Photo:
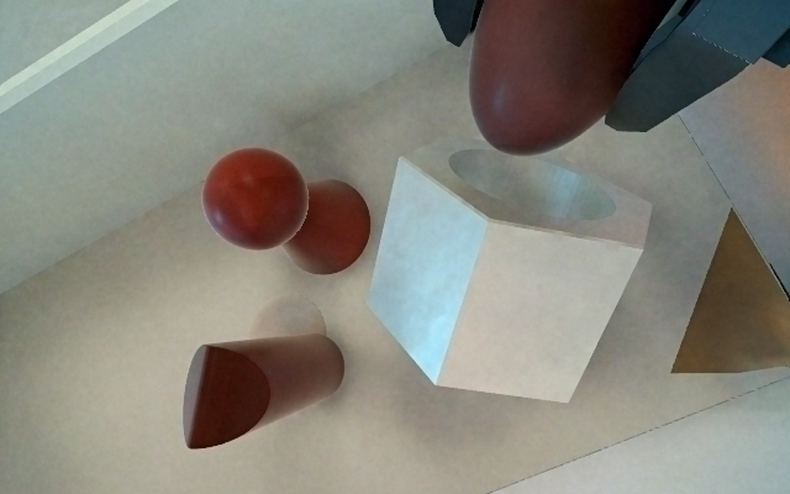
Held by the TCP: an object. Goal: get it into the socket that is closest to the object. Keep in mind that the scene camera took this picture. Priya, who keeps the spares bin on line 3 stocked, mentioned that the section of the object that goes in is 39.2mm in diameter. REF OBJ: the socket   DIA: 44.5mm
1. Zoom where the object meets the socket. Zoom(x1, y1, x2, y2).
zoom(300, 0, 730, 430)
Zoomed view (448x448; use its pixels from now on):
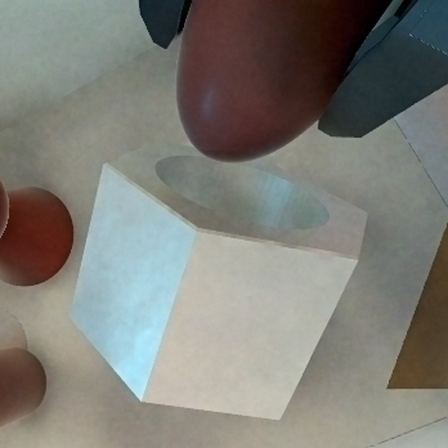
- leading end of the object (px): (208, 157)
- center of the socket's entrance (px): (240, 188)
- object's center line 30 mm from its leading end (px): (274, 34)
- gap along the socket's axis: 0.69 cm
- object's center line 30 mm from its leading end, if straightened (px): (250, 25)
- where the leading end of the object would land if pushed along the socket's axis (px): (200, 184)
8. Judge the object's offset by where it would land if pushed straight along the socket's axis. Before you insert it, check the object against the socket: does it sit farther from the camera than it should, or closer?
Closer
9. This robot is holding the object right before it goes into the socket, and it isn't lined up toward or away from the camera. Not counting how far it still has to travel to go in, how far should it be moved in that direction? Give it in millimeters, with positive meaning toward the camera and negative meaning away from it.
-6.5 mm
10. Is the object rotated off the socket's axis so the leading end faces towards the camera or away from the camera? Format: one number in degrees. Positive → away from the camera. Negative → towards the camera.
-9
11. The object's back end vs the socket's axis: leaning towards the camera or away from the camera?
away
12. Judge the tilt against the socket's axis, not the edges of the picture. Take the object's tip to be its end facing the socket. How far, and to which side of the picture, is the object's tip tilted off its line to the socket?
11° to the left
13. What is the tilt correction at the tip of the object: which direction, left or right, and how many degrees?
Right, 11°
